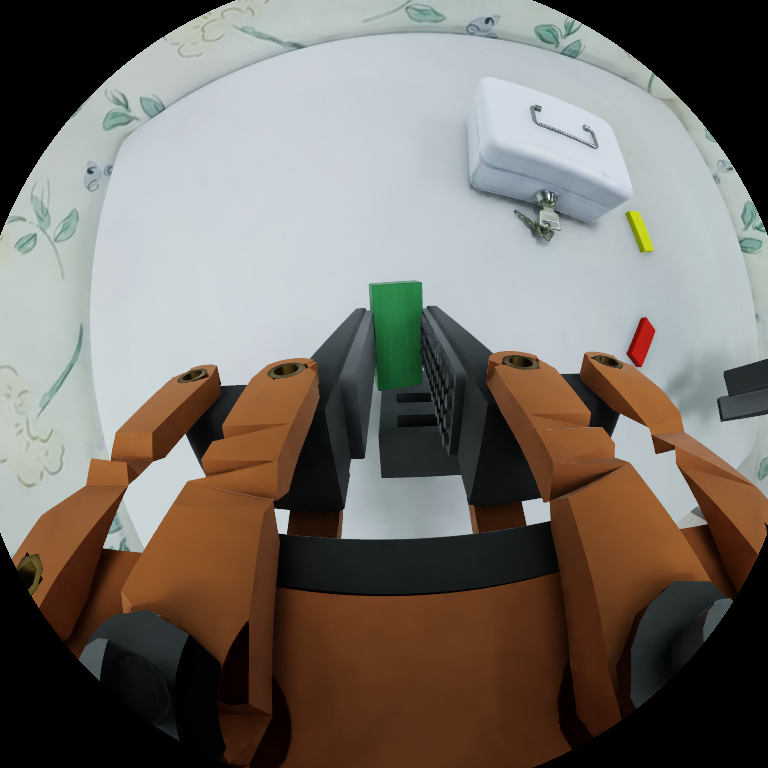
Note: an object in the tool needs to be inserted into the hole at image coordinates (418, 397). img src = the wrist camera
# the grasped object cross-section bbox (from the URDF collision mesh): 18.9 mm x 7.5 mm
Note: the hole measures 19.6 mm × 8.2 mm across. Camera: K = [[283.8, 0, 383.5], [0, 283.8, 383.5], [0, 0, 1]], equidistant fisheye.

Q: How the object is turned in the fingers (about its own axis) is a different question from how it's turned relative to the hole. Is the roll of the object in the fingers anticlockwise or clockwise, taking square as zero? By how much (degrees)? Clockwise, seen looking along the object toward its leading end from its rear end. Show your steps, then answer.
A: Across its leading end, its midline runs from (376, 387) to (419, 380)
Square in the fingers, that would run from (376, 384) to (420, 383)
So it's rolled about 14° anticlockwise
Answer: anticlockwise, 14°
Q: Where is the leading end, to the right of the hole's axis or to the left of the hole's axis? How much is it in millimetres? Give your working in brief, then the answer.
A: Leading end at (398, 384), hole at (418, 397)
Gap along the axis ≈ 8.9 mm
Pushed straight in, it lands at (399, 402)
Its miss has a component of 19.5 px to the left
Scale that way ≈ 2.25 px/mm
Offset = 19.5 / 2.25 = 8.7 mm
Answer: left, 8.7 mm
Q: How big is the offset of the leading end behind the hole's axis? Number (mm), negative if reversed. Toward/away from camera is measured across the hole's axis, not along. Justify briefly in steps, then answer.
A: Leading end at (398, 384), hole at (418, 397)
Gap along the axis ≈ 8.9 mm
Pushed straight in, it lands at (399, 402)
Its miss has a component of 4.7 px toward the viewer
Scale that way ≈ 1.18 px/mm
Offset = 4.7 / 1.18 = 4.0 mm
Answer: -4.0
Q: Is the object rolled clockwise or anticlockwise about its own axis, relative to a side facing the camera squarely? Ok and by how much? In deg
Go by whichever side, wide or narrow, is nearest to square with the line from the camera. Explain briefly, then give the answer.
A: Across its leading end, its midline runs from (376, 387) to (419, 380)
Square to the camera, that would run from (376, 384) to (420, 383)
So it's rolled about 15° anticlockwise
Answer: anticlockwise, 15°
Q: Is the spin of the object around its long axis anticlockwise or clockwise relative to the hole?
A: anticlockwise
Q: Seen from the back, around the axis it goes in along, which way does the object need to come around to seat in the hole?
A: Clockwise
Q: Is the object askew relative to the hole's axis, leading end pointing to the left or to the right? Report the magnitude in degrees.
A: 0°
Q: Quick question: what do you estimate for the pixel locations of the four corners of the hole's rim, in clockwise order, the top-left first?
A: (396, 393), (438, 392), (441, 401), (396, 402)
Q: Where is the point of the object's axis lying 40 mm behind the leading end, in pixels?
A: (395, 288)
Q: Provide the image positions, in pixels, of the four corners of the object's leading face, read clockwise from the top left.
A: (374, 383), (416, 377), (422, 384), (378, 391)
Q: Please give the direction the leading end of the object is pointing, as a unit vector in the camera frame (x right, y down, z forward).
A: [0.05, 0.88, 0.46]
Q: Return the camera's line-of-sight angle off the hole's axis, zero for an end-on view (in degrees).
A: 59°
